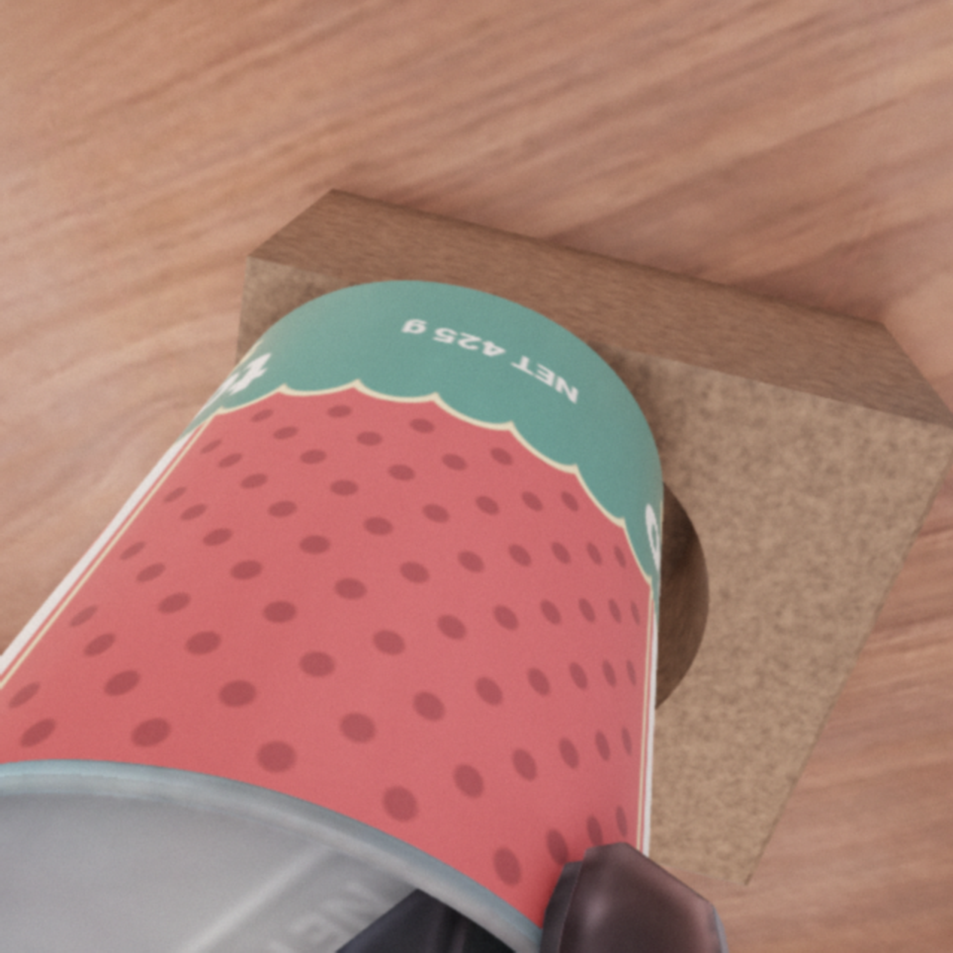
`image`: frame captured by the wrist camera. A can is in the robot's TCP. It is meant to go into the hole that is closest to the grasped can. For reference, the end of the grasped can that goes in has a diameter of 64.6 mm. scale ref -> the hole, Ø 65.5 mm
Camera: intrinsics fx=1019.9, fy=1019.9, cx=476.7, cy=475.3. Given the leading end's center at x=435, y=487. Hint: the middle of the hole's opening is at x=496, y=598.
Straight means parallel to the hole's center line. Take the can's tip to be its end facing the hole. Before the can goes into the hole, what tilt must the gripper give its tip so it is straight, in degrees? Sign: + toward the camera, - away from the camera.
-7°
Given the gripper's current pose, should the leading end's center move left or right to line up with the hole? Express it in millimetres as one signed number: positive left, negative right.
-12.9
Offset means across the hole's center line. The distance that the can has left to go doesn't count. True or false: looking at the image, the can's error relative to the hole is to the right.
False
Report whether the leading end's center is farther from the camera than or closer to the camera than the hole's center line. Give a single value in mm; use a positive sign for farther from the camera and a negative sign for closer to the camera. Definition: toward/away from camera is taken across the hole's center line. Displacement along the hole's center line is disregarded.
-19.7
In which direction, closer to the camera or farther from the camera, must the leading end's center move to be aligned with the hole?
farther
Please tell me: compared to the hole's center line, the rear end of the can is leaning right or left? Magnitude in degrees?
left, 2 degrees
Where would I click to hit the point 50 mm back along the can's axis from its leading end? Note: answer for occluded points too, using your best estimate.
x=336, y=753
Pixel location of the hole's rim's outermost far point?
x=455, y=752
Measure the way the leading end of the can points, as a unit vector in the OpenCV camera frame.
[0.17, -0.54, 0.82]
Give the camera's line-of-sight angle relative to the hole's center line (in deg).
34 degrees
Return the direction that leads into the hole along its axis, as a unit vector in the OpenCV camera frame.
[0.11, -0.44, 0.89]
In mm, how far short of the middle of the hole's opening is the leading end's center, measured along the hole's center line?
5.6 mm
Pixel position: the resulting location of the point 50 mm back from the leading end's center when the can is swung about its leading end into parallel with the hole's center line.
x=360, y=712
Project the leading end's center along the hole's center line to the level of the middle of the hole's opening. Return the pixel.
x=441, y=470
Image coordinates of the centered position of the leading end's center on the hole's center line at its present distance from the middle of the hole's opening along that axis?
x=493, y=618
